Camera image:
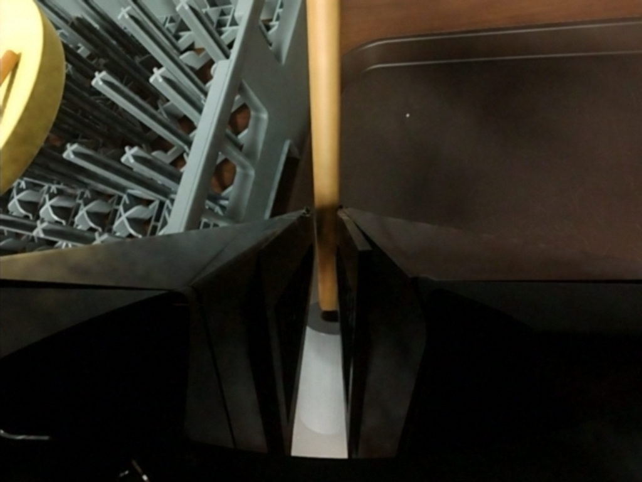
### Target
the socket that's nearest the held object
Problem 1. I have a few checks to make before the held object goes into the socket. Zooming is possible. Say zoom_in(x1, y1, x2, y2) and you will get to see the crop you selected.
zoom_in(230, 230, 390, 390)
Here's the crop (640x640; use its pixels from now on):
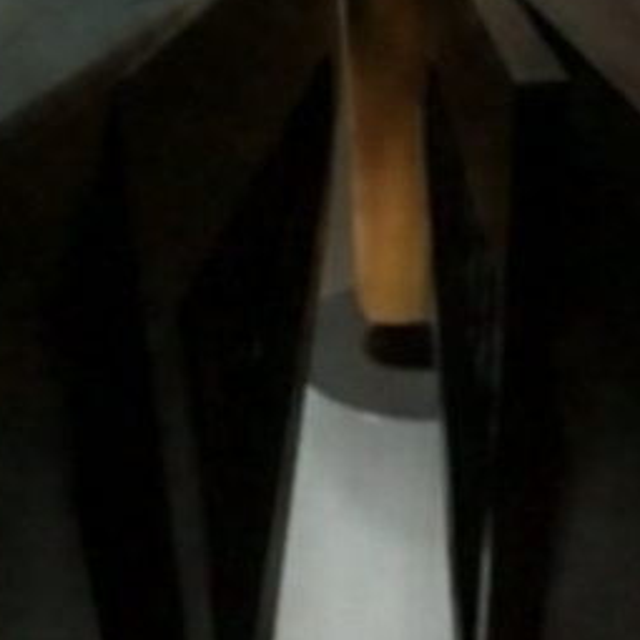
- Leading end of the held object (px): (394, 302)
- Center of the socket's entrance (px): (410, 344)
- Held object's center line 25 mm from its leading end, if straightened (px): (408, 62)
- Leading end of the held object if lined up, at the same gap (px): (415, 260)
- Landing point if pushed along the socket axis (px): (389, 392)
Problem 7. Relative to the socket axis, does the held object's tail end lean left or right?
Left
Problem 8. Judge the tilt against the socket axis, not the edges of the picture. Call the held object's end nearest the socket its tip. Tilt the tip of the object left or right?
Left
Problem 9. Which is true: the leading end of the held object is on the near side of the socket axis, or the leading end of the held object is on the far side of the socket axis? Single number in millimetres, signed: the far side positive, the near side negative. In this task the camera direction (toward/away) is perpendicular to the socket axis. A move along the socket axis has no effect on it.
-9.0
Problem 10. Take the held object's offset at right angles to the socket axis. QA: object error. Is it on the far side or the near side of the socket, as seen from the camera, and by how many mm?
Near side, 9.0 mm
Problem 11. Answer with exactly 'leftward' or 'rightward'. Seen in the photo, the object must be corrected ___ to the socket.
rightward
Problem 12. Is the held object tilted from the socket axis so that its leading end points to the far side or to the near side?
Far side
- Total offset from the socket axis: 9.2 mm
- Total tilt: 15.0 deg
